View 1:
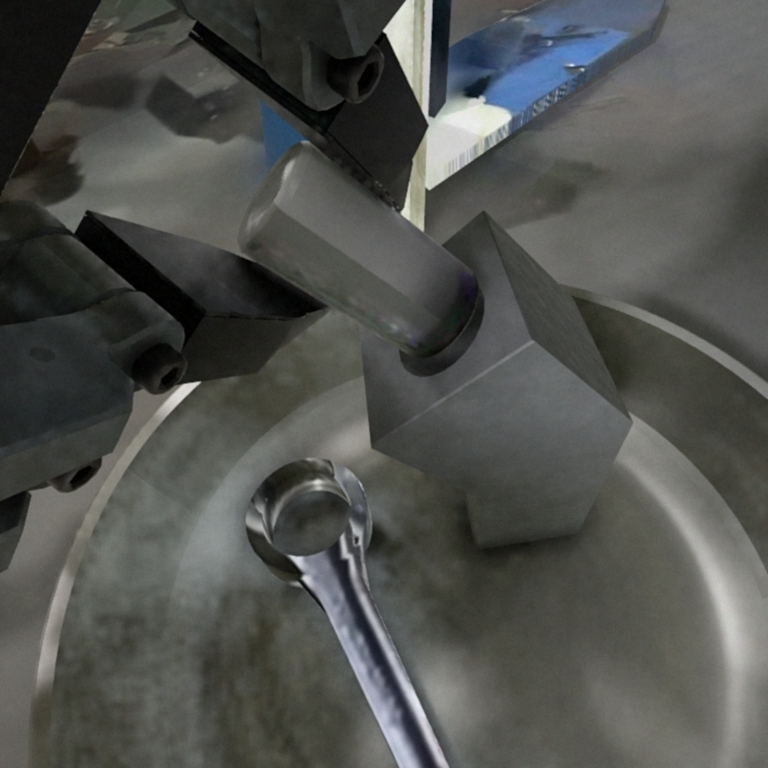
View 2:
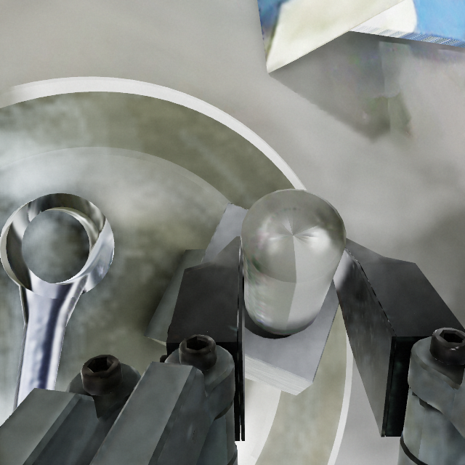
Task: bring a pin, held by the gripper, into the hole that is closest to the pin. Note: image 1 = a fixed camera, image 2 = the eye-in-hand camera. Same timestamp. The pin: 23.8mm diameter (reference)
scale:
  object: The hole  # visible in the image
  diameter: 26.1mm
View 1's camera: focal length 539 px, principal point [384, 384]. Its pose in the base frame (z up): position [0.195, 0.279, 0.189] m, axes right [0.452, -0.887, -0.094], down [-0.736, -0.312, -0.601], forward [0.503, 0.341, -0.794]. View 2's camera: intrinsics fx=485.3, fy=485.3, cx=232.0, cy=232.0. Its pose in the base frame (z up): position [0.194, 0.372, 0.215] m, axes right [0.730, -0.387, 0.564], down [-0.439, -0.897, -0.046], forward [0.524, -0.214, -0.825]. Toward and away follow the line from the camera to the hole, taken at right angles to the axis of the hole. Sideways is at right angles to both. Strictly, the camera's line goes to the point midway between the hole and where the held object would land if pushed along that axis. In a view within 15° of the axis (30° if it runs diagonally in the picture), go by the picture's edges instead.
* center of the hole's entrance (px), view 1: [439, 326]
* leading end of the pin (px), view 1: [441, 314]
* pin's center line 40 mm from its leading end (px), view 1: [298, 215]
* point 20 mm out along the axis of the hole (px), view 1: [379, 283]
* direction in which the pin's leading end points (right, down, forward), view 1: [0.74, 0.41, 0.53]
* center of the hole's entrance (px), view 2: [273, 297]
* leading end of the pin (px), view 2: [282, 298]
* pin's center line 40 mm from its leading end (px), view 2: [291, 244]
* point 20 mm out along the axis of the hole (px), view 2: [278, 278]
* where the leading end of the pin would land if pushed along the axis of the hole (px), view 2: [281, 300]
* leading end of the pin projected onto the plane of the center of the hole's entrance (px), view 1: [448, 319]

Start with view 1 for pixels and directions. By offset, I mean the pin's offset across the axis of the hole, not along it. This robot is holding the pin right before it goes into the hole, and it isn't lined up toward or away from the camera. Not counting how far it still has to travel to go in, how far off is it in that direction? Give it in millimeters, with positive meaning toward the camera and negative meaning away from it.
+1.2 mm

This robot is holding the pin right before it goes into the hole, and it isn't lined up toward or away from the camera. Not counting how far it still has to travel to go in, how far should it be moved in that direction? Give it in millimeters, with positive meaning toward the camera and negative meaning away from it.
-1.2 mm

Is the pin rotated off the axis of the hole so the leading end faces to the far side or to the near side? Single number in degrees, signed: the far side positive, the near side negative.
-4

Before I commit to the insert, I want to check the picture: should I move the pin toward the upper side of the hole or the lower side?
Move it toward the lower side in the picture.

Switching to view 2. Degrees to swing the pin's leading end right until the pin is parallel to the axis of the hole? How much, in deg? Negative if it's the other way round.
-3

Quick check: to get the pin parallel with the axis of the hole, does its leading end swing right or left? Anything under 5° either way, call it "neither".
neither
